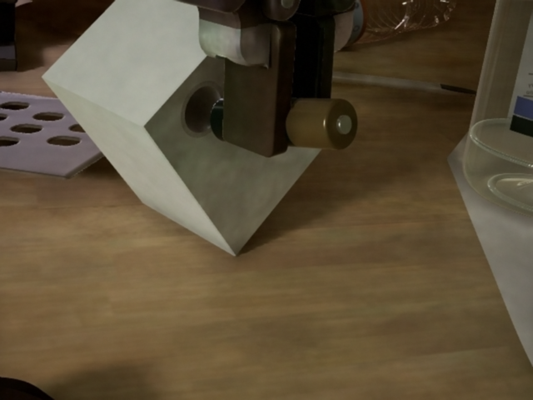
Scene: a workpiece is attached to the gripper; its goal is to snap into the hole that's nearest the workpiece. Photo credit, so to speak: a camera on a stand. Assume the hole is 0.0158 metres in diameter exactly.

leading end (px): (224, 119)
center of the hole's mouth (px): (203, 109)
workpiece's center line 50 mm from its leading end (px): (345, 124)
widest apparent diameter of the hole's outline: 49 px
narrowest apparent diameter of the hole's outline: 33 px
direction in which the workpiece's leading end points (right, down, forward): [-0.70, -0.10, 0.71]
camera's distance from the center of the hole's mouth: 27.5 cm
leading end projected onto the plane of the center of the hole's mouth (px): (203, 110)
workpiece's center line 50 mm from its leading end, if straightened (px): (346, 173)
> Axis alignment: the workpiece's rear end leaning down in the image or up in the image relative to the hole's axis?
up
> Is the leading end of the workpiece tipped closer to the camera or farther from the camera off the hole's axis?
farther
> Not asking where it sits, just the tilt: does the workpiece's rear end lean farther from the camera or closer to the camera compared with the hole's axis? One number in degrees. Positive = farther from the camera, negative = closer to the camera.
-9
